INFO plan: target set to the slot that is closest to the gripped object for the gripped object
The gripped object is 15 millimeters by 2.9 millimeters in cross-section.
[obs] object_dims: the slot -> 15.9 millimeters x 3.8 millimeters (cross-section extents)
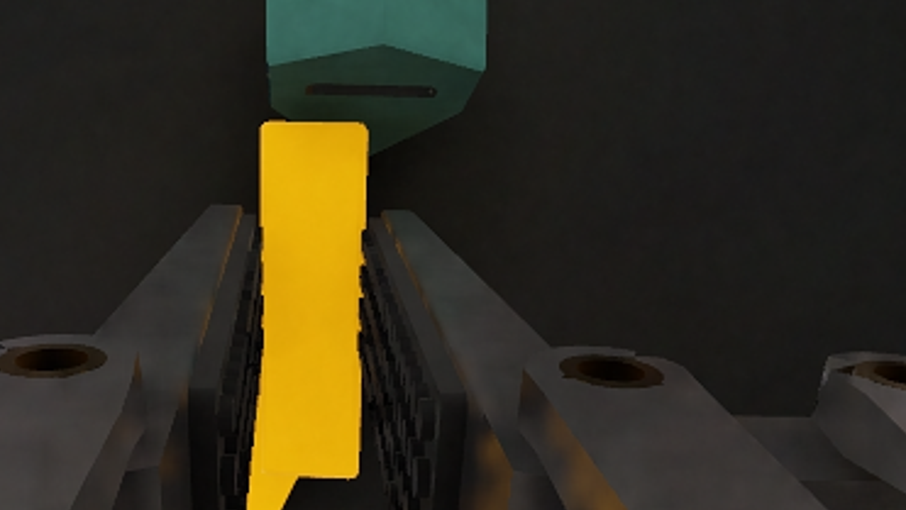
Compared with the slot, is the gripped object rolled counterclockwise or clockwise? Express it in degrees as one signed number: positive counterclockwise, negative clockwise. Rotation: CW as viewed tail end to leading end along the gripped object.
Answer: 9
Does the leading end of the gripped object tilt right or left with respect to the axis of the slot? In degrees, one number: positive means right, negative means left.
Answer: 1
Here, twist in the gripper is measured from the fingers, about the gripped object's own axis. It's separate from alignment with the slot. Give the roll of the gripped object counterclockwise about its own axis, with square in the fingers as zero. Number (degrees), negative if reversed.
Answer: 9
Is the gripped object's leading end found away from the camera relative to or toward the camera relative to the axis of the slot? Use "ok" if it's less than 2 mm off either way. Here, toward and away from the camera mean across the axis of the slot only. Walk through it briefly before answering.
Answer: Leading end at (313, 122), slot at (371, 90)
Gap along the axis ≈ 1.9 mm
Pushed straight in, it lands at (313, 108)
Its miss has a component of 18.2 px away from the camera
Scale that way ≈ 2.49 px/mm
Offset = 18.2 / 2.49 = 7.3 mm
Answer: away
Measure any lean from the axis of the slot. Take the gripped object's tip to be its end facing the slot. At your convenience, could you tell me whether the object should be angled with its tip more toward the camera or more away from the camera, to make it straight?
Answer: Away
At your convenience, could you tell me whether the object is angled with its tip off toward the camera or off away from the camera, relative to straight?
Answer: Toward
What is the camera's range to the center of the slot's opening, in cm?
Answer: 13.3 cm
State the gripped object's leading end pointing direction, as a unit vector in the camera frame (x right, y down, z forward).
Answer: [0.03, -0.97, -0.23]
